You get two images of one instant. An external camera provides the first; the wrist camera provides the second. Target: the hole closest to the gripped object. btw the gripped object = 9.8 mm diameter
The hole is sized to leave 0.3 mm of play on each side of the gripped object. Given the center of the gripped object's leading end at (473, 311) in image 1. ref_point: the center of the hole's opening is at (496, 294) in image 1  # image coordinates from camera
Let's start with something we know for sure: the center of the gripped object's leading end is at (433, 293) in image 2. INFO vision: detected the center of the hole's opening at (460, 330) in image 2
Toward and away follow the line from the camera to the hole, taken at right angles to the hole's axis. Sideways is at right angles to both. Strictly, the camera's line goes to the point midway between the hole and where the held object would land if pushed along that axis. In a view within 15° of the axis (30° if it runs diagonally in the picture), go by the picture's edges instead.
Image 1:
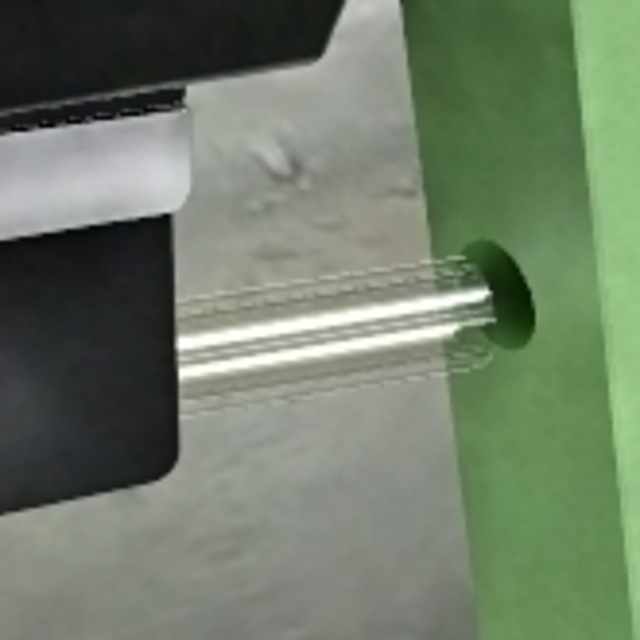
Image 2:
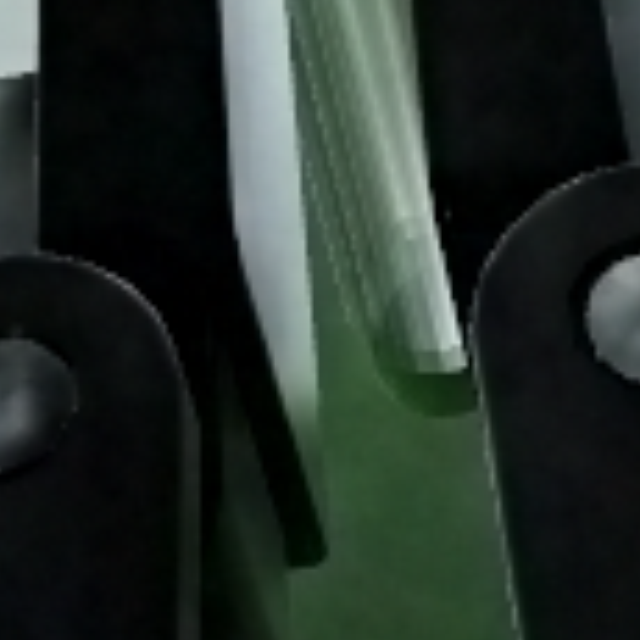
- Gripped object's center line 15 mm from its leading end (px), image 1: (312, 337)
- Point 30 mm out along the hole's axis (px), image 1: (211, 420)
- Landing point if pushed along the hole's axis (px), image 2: (454, 325)

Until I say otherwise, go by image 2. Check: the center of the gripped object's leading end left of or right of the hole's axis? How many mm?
0.1 mm left

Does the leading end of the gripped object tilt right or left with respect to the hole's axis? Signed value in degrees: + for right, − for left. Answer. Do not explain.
-11
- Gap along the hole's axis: 2.8 mm

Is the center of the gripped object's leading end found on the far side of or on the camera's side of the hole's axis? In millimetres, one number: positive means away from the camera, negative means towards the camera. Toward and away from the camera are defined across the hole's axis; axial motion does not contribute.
0.6

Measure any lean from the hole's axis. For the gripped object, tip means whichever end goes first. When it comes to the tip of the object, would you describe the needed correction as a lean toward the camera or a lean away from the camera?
Toward

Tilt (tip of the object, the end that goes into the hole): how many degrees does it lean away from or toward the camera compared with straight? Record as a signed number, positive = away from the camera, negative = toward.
11°
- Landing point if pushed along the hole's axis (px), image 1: (498, 300)

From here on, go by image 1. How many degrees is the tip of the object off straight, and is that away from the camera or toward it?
8°, toward the camera

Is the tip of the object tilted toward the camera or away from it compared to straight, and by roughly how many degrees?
Toward the camera, 8°
